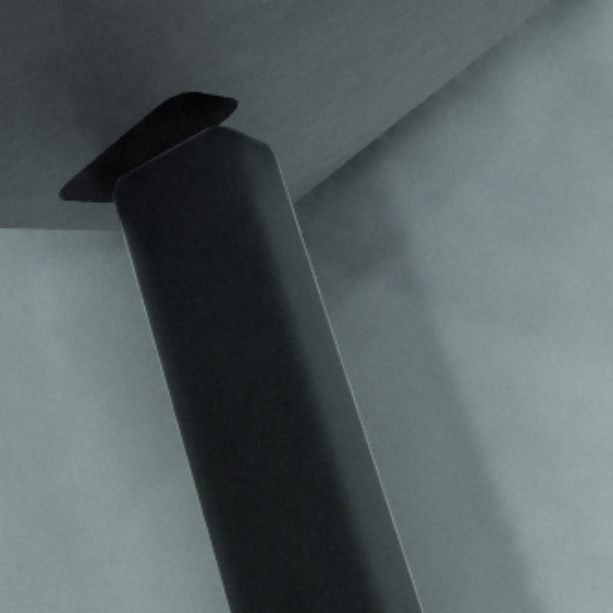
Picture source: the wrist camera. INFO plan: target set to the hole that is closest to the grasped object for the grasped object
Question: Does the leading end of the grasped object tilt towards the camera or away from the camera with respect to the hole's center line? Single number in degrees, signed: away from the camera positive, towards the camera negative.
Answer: 6
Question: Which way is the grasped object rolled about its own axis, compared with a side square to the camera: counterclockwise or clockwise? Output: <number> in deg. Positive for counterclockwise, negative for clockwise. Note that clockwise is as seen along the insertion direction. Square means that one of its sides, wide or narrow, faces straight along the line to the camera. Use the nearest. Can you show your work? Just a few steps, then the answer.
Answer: Across its leading end, its midline runs from (131, 190) to (247, 123)
Square to the camera, that would run from (116, 178) to (260, 136)
So it's rolled about 30° counterclockwise
Answer: 30
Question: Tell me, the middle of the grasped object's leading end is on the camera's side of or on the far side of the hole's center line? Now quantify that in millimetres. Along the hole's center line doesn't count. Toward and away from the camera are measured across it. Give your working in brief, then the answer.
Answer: Leading end at (188, 157), hole at (149, 149)
Gap along the axis ≈ 3.6 mm
Pushed straight in, it lands at (168, 124)
Its miss has a component of 12.0 px towards the camera
Scale that way ≈ 4.0 px/mm
Offset = 12.0 / 4.0 = 3.0 mm
Answer: 3.0 mm to the camera's side
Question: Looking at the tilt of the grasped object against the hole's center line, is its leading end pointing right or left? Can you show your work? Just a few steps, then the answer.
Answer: Leading end at (188, 157)
30 mm back along its center line: (285, 479)
If it were straight, that would be at (366, 451)
The difference has a component of 83.8 px left
At about 12.27 px/mm, that's 83.8 / 12.27 = 6.8 mm
Its back end leans asin(6.8 / 30) = 13° that way, so its leading end points right
Answer: Right
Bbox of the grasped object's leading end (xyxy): [109, 115, 266, 196]
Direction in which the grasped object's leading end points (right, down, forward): [-0.30, -0.88, 0.36]
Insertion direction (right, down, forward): [-0.51, -0.82, 0.25]
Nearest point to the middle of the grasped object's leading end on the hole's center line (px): (169, 182)
